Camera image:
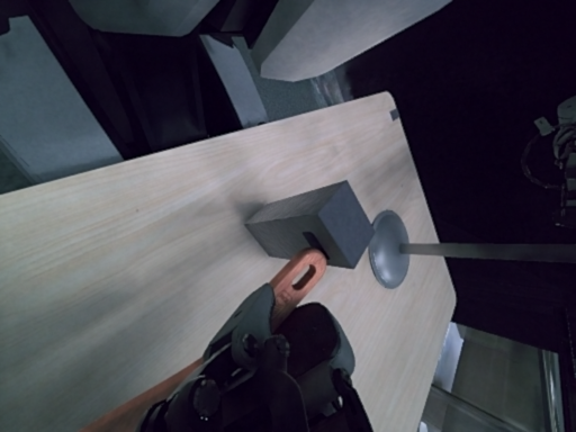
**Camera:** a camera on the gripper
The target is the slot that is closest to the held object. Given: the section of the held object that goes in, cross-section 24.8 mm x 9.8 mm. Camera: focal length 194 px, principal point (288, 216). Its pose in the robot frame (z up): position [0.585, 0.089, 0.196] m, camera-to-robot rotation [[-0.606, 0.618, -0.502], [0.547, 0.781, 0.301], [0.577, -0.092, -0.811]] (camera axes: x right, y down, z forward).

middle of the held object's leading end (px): (320, 252)
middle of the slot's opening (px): (315, 245)
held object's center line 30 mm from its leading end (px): (291, 284)
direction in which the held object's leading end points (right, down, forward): [0.71, -0.68, 0.21]
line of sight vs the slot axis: 61°
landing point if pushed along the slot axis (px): (322, 251)
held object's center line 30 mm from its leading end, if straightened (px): (296, 286)

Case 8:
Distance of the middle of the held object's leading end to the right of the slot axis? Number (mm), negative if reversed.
6

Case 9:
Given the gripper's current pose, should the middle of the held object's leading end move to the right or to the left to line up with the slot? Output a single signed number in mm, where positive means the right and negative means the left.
-6

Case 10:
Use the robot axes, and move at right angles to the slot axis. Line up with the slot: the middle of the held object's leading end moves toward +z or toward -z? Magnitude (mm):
-z, 3 mm

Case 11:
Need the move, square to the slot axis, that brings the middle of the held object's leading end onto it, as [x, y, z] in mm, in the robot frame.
[0.0, -4.8, -3.0]

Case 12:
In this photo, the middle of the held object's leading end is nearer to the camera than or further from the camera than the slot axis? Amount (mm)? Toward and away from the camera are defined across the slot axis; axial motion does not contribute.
0 mm

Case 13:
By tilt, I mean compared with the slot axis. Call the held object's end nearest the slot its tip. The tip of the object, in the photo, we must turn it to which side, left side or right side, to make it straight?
left

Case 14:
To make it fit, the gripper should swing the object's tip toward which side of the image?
Left

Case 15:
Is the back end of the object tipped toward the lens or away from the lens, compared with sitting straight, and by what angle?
Away from the lens, 17°

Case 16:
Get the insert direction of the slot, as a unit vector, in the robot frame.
[-1.00, 0.00, 0.00]
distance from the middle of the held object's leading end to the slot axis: 6 mm
